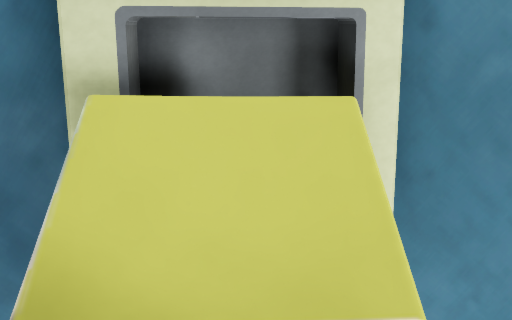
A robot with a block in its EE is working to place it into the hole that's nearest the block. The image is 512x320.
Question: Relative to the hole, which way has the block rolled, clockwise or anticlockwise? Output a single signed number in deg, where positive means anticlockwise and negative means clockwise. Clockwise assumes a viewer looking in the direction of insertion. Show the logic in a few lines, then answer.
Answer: Across its leading end, its midline runs from [105, 189] to [339, 186]
Matched to the hole, that would run from [105, 189] to [339, 185]
So it's rolled about 0°
Answer: 0
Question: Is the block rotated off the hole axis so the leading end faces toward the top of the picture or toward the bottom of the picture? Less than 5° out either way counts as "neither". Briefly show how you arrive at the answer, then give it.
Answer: Leading end at [223, 187]
30 mm back along its center line: [223, 267]
If it were straight, that would be at [225, 221]
The difference has a component of 51.2 px toward the bottom of the picture
At about 3.67 px/mm, that's 51.2 / 3.67 = 14.0 mm
Its tail end leans asin(14.0 / 30) = 28° that way, so its leading end points toward the top of the picture
Answer: up
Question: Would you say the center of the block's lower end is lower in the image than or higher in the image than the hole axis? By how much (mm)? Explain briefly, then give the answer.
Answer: Leading end at [223, 187], hole at [243, 128]
Gap along the axis ≈ 18.7 mm
Pushed straight in, it lands at [222, 171]
Its miss has a component of 42.6 px toward the bottom of the picture
Scale that way ≈ 2.96 px/mm
Offset = 42.6 / 2.96 = 14.4 mm
Answer: 14.4 mm lower
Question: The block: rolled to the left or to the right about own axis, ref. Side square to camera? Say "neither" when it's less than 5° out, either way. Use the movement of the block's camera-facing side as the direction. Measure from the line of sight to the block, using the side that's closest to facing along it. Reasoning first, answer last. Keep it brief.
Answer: Across its leading end, its midline runs from [105, 189] to [339, 186]
Square to the camera, that would run from [104, 188] to [339, 186]
So it's rolled about 1° to the left
Answer: neither
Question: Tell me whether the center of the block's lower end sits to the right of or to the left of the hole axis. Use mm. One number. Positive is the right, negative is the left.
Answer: -7.2
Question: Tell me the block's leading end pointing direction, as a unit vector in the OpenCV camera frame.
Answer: [-0.05, -0.66, 0.75]
